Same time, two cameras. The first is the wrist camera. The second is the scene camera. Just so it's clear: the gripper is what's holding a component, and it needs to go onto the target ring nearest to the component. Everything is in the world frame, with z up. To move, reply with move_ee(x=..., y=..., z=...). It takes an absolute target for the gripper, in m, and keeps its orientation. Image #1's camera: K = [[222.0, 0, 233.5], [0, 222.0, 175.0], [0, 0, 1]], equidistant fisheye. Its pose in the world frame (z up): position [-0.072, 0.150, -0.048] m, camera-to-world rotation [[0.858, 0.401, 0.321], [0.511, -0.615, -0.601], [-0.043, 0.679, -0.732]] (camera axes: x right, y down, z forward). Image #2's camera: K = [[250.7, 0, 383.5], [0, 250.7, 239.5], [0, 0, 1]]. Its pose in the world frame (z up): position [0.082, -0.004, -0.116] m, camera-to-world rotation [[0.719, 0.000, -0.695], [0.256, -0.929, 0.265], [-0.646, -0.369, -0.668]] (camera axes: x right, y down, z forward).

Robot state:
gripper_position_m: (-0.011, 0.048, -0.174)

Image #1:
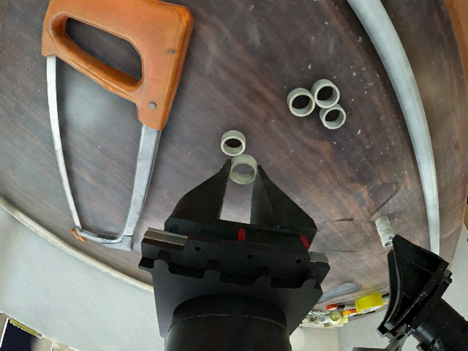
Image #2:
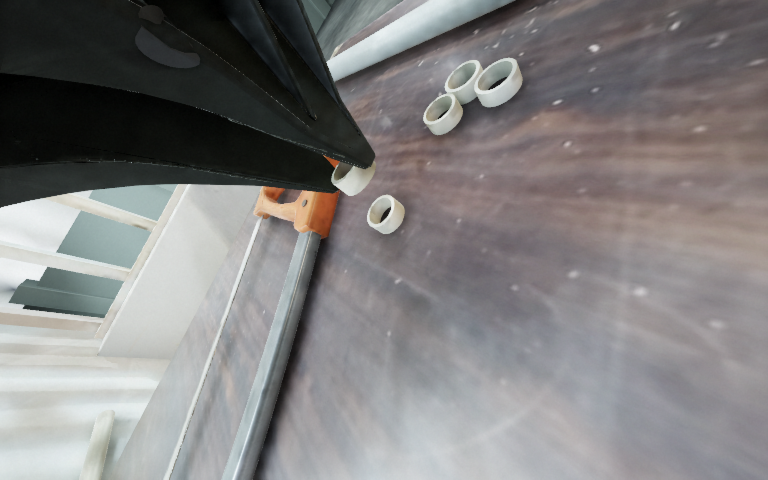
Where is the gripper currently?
(-0.011, 0.048, -0.174)
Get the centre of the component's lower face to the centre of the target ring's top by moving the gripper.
move_ee(x=-0.019, y=0.043, z=-0.199)
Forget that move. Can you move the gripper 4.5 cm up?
move_ee(x=-0.011, y=0.048, z=-0.129)
